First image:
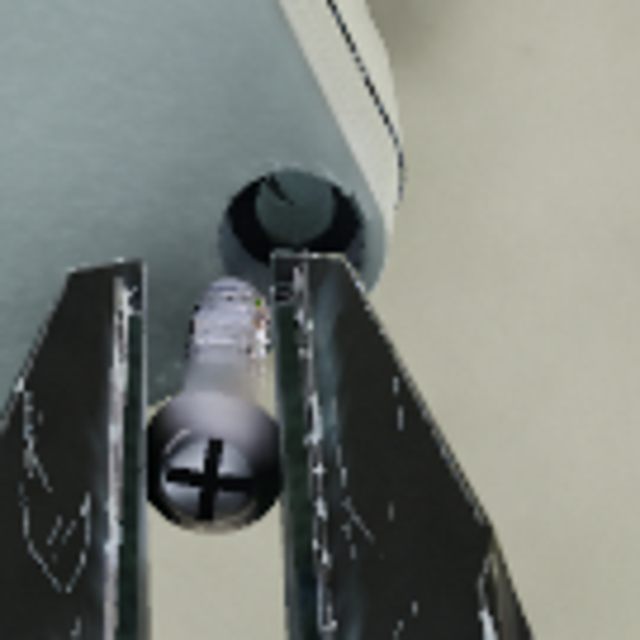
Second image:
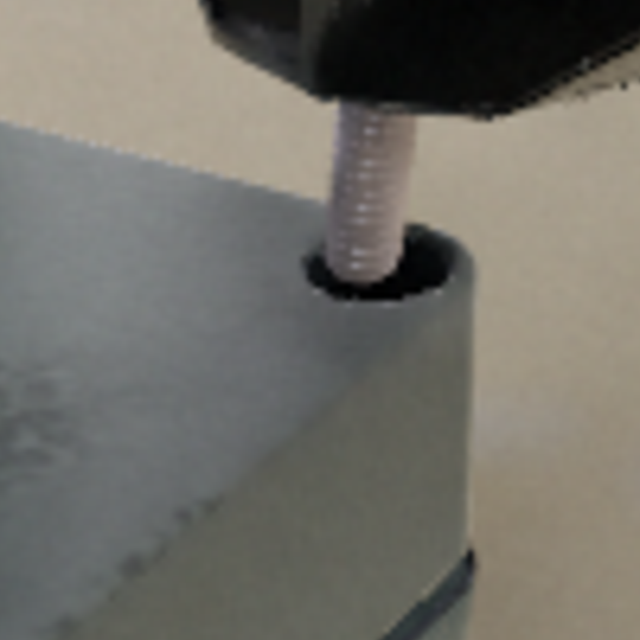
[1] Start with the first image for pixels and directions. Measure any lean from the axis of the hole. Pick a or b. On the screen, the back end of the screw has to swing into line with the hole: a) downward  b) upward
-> b
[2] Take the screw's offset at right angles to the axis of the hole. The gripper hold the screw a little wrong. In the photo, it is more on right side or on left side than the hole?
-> Left side
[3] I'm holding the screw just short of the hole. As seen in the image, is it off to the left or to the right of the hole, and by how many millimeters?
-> To the left, 3.2 mm
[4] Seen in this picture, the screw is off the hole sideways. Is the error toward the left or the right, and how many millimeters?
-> Toward the left, 3.2 mm
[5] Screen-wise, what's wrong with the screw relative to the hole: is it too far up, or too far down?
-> It's too far down on the screen.
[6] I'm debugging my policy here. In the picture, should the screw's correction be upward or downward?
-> Upward
